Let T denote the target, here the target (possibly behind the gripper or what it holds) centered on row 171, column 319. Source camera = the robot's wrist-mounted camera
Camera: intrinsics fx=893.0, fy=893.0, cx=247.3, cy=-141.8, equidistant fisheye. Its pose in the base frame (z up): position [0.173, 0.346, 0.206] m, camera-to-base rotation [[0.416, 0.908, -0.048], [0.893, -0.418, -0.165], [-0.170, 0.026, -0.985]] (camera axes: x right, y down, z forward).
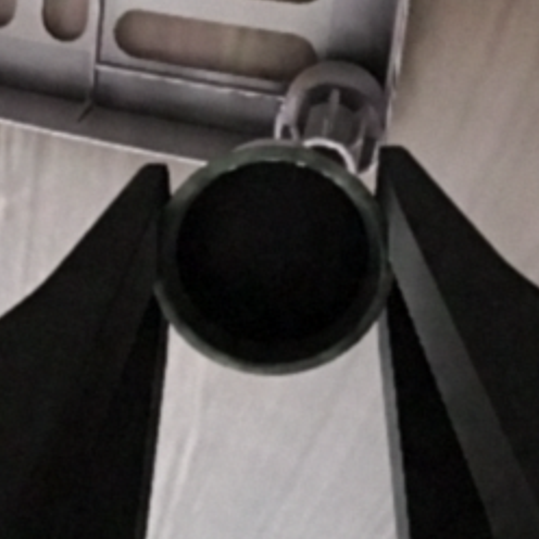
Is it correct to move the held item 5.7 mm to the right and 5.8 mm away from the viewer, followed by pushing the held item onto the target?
Not yet. Tilt the held item's rear end 4 degrees to the left and 16 degrees away from the viewer, pivoting on its leading end. Then make that move, and guide it straight on.

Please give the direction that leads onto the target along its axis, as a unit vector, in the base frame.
[0.00, 0.00, -1.00]

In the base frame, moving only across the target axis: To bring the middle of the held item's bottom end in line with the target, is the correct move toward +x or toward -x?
+x

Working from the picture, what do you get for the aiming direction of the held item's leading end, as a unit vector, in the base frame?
[0.17, -0.23, -0.96]
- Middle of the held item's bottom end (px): (273, 207)
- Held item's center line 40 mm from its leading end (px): (272, 265)
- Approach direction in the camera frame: [0.17, -0.03, 0.99]
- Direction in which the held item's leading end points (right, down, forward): [0.03, 0.22, 0.97]
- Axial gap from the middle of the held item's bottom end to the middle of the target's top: 34.5 mm
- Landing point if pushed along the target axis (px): (299, 137)
